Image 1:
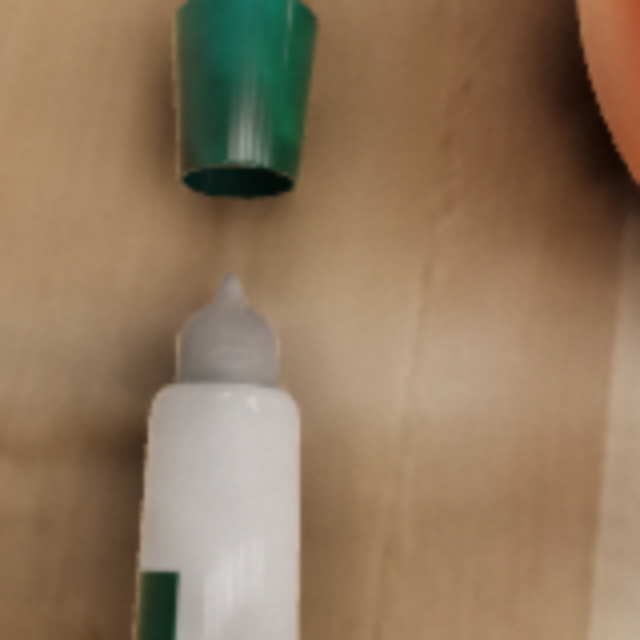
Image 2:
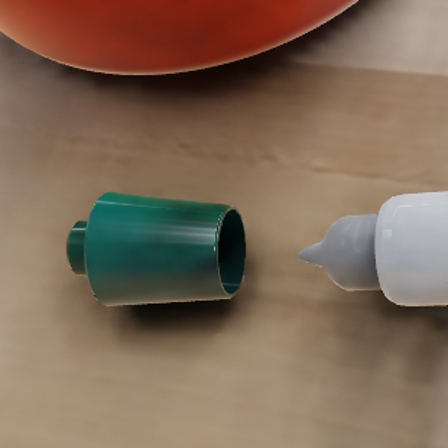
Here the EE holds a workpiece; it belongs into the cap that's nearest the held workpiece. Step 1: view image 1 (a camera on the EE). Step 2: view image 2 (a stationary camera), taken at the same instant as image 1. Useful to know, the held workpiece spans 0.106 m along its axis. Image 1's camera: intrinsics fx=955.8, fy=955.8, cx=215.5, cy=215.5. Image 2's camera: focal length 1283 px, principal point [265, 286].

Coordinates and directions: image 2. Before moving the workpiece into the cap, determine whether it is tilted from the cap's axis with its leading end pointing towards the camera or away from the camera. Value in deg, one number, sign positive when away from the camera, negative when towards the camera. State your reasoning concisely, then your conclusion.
If it were straight, the workpiece would be seen about 74° from end-on
It's seen about 69° from end-on
Its back end leans 74 - 69 = 5° towards the camera, so its leading end points away from the camera
Final answer: 5

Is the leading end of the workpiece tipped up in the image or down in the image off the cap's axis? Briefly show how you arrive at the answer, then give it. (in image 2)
Leading end at [300, 255]
20 mm back along its center line: [421, 249]
If it were straight, that would be at [423, 258]
The difference has a component of 9.0 px up in the image
At about 6.45 px/mm, that's 9.0 / 6.45 = 1.4 mm
Its back end leans asin(1.4 / 20) = 4° that way, so its leading end points down in the image
Final answer: down

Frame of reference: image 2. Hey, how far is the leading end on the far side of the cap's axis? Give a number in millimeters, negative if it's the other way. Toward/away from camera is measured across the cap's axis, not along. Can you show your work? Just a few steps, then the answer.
Image 2: leading end at [300, 255], cap at [232, 251]
Image 1: leading end at [230, 273], cap at [238, 183]
Let g be the gap along the axis, d the offset away from image 2's camera, and s the offset downward in image 2
s ≈ 0.4 mm
In image 2 it looks 10.9 mm out along the axis: 0.95 g + 0.32 d = 10.9
In image 1 it looks -0.4 mm across the axis (right is positive): 0.58 d - 0.82 s = -0.4
Solving: g = 11.5 mm, d = -0.1 mm
Final answer: -0.1

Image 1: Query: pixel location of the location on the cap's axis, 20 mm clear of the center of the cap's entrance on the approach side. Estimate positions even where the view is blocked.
[231, 342]

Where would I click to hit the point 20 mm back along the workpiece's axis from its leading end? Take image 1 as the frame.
[223, 439]

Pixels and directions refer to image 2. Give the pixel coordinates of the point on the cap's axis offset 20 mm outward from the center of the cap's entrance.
[351, 254]

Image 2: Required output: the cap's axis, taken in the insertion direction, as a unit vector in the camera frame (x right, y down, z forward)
[-0.96, -0.03, 0.29]

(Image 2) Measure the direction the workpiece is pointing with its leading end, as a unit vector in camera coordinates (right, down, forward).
[-0.92, 0.04, 0.38]

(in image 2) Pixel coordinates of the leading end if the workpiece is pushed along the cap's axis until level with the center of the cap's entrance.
[231, 253]

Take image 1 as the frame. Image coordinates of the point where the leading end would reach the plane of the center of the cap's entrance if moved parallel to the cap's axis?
[235, 182]
